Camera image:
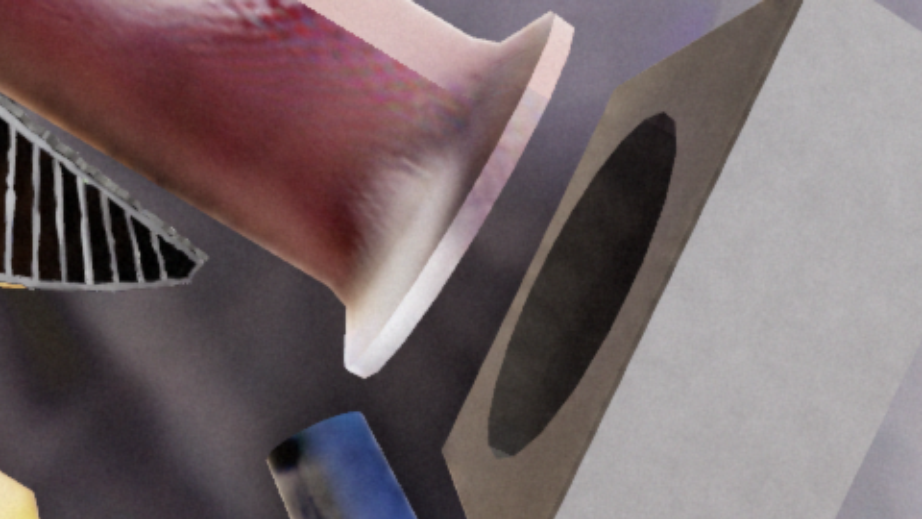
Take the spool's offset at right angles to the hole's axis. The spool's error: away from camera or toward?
Toward the camera.

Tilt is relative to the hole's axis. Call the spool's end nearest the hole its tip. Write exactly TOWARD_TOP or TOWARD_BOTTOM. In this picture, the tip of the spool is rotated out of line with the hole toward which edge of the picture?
TOWARD_BOTTOM

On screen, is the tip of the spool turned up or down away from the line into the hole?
down

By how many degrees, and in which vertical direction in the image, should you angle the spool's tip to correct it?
4° up

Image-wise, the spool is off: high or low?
High

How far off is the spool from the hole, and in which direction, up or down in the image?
4.9 mm up

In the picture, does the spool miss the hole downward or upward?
It misses upward in the picture.

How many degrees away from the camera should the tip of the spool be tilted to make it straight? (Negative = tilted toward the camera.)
-2°
